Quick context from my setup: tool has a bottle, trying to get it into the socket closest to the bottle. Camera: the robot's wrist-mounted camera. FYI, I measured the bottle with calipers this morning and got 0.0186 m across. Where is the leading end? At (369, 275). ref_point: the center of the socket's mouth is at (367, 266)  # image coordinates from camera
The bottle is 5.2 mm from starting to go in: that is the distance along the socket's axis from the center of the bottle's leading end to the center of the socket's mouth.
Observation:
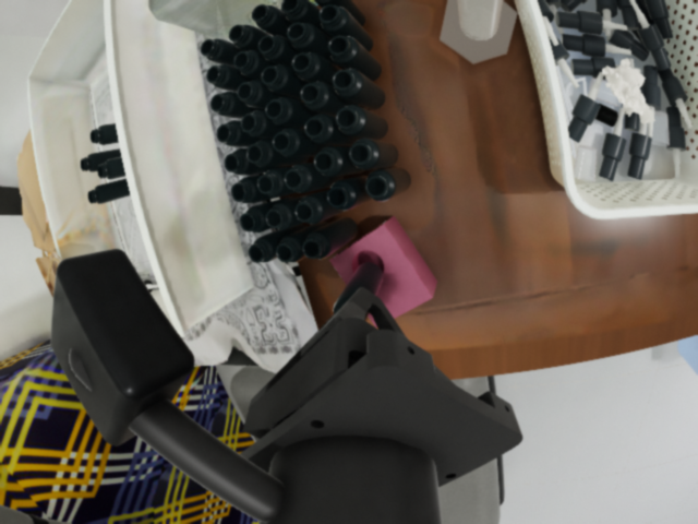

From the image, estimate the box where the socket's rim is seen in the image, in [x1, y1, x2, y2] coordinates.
[351, 250, 384, 282]

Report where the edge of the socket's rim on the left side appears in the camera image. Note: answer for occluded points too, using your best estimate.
(351, 264)

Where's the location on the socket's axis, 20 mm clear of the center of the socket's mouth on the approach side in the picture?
(358, 276)

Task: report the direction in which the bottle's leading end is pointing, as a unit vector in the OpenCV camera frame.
[0.25, -0.34, 0.91]

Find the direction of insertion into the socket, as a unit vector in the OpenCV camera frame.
[0.33, -0.28, 0.90]

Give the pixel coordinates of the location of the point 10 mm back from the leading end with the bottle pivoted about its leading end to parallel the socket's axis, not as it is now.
(365, 280)

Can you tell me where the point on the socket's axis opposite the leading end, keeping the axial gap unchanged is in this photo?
(365, 269)

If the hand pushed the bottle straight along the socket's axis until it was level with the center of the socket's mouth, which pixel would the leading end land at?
(371, 272)

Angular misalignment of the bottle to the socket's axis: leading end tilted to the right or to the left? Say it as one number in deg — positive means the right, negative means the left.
-4.9

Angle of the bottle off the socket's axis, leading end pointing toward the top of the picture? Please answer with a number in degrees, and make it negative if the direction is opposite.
3.0

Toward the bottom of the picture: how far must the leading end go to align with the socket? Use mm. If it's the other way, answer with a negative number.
-4.0
